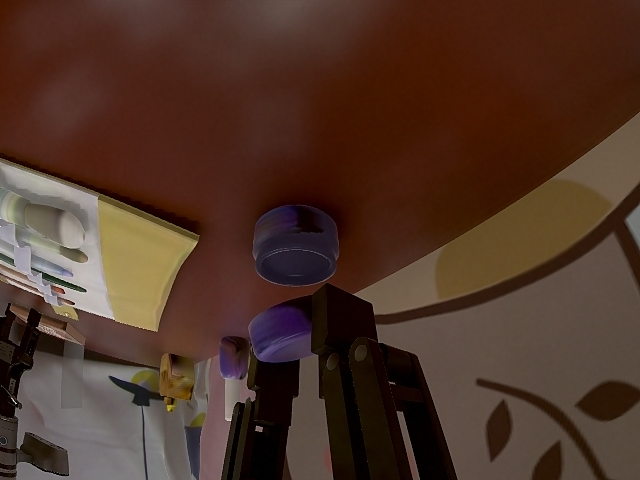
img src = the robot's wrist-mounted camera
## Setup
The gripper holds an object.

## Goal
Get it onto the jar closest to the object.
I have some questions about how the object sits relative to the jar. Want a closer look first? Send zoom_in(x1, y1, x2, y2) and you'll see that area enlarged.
zoom_in(220, 220, 400, 400)
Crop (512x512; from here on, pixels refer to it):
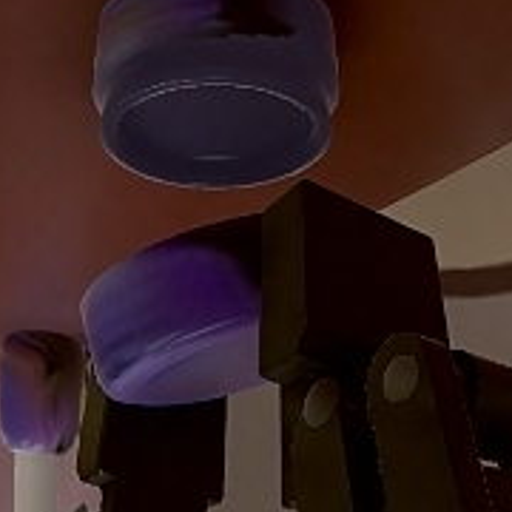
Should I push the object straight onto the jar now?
Not yet. Swing the object's rear end 15° left and 2° to the far side, pivoting on its leading end. Then slide it straight on.
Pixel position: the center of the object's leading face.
[221, 281]
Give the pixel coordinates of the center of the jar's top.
[215, 140]
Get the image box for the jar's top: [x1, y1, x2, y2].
[99, 77, 331, 189]
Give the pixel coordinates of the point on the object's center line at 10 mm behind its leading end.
[245, 355]
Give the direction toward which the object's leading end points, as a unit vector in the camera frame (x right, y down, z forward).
[-0.31, -0.77, 0.55]
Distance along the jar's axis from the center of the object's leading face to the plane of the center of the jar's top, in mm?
20 mm
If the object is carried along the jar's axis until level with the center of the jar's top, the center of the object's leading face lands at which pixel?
[218, 140]
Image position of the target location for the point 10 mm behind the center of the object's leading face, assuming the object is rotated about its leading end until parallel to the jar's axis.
[223, 359]
